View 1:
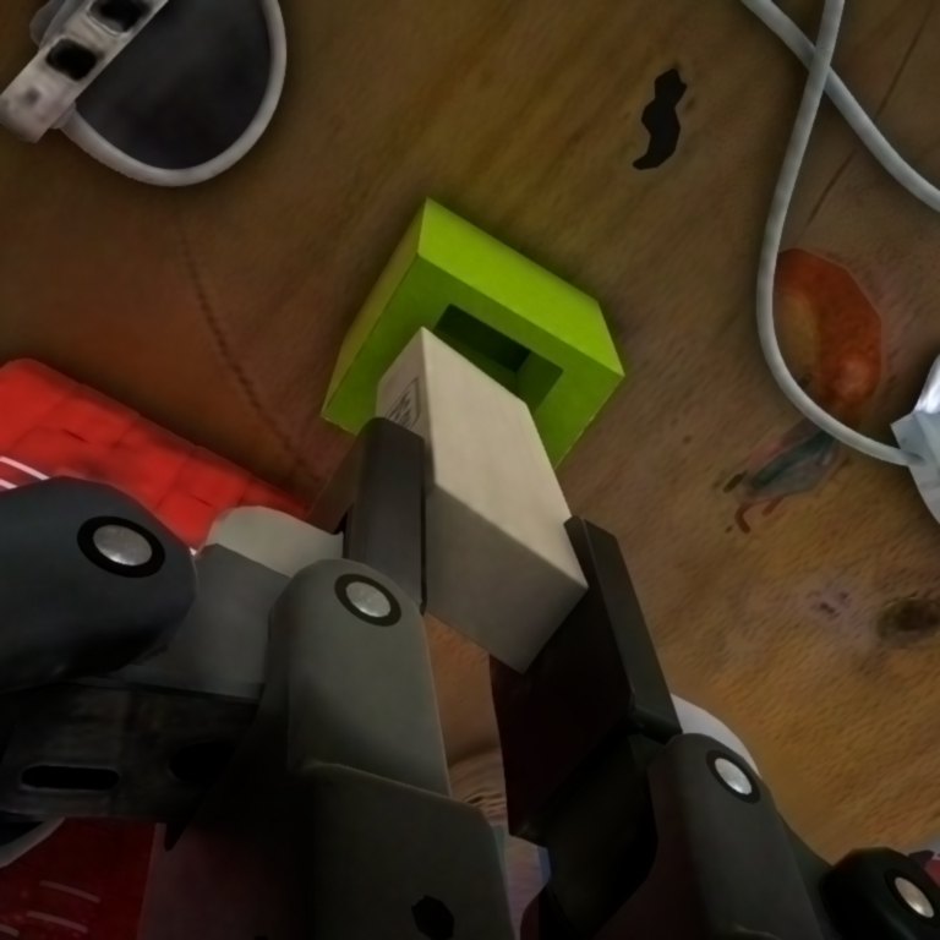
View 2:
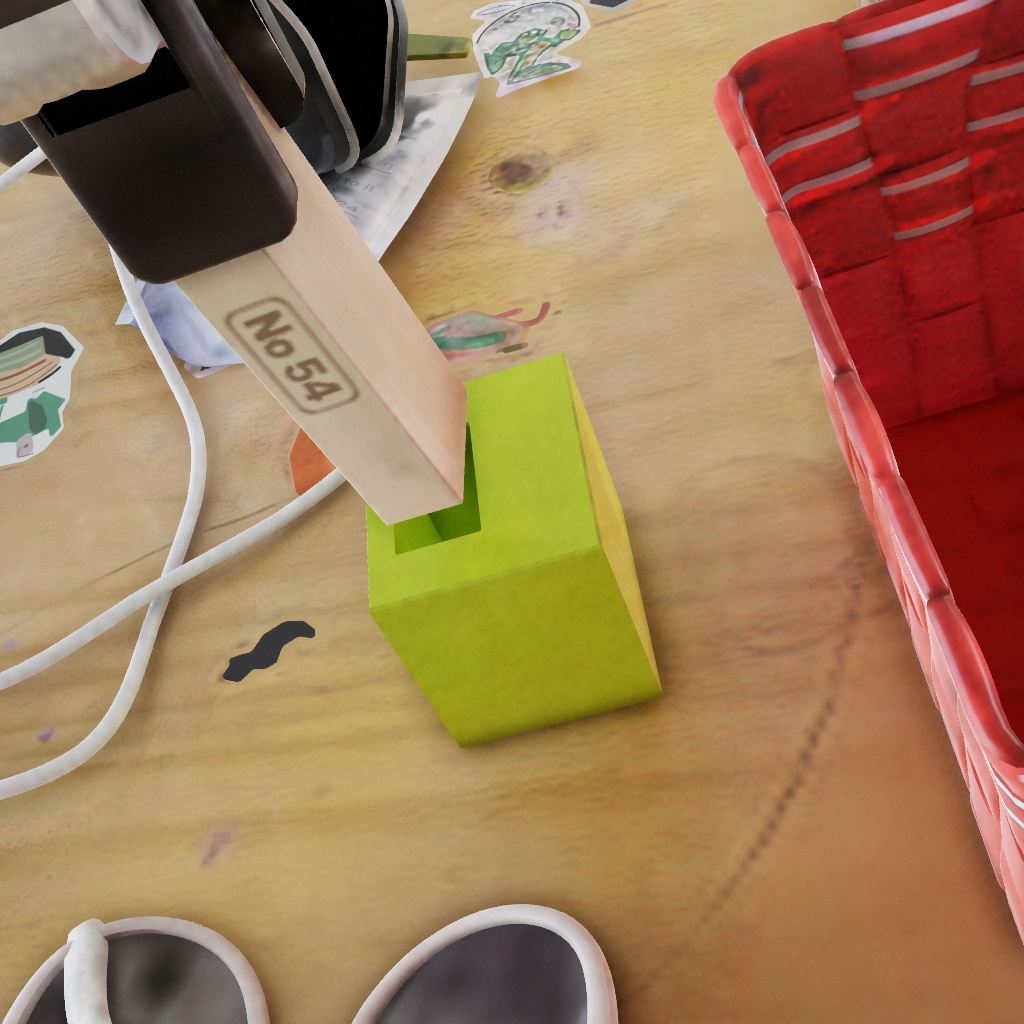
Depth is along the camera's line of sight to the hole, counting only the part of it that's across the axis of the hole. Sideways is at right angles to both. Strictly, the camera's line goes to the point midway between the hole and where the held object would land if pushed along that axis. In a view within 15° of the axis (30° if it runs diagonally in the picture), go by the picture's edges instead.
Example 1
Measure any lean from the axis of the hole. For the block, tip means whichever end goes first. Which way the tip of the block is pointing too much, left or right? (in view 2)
It points too much to the right.
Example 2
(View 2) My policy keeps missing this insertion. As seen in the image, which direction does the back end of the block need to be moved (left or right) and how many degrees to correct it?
Right, 8 degrees
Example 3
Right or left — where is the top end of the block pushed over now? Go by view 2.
It is pushed over to the left.
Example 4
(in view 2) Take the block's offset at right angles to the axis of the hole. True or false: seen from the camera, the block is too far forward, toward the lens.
True
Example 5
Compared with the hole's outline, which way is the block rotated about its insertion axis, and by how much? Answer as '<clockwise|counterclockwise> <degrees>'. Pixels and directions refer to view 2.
clockwise 7
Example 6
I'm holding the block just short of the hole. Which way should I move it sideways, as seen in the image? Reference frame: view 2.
Left.
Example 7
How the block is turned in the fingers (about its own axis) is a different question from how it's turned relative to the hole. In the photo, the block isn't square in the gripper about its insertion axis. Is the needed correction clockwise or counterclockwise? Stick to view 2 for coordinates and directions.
Counterclockwise
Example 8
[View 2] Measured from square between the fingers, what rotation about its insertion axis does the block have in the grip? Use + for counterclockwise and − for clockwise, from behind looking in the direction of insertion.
-7°
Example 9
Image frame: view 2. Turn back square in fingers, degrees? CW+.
-7°
